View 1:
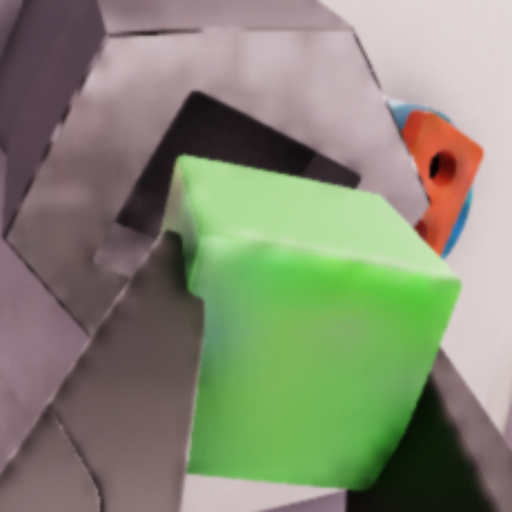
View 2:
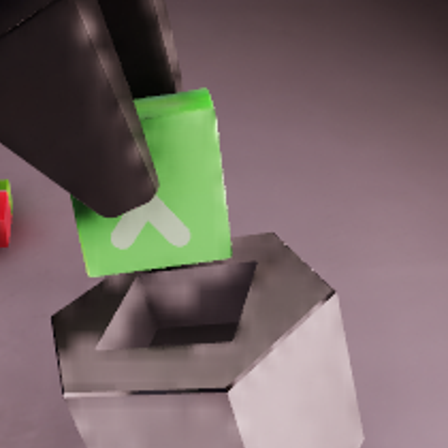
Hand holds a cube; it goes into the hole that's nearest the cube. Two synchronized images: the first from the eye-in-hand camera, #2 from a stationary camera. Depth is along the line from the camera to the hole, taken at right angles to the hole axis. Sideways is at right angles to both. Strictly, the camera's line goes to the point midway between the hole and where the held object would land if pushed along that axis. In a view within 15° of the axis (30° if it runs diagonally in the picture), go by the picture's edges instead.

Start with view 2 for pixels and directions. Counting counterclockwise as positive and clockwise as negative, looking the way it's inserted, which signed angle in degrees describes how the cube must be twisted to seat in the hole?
-17°

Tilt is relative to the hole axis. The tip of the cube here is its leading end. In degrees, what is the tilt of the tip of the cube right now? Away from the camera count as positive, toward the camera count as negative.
-5°

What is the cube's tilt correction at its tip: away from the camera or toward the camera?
The tip needs 5° away from the camera.

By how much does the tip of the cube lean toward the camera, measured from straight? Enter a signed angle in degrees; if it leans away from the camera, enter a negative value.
5°

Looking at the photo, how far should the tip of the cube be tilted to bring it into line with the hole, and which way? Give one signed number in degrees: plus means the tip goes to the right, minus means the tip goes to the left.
8°

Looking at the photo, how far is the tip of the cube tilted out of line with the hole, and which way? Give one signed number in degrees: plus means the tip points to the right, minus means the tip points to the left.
-8°

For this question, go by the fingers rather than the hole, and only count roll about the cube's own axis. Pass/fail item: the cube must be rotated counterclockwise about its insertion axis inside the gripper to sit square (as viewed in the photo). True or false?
False

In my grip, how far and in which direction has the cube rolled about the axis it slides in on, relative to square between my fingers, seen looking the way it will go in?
13° counterclockwise
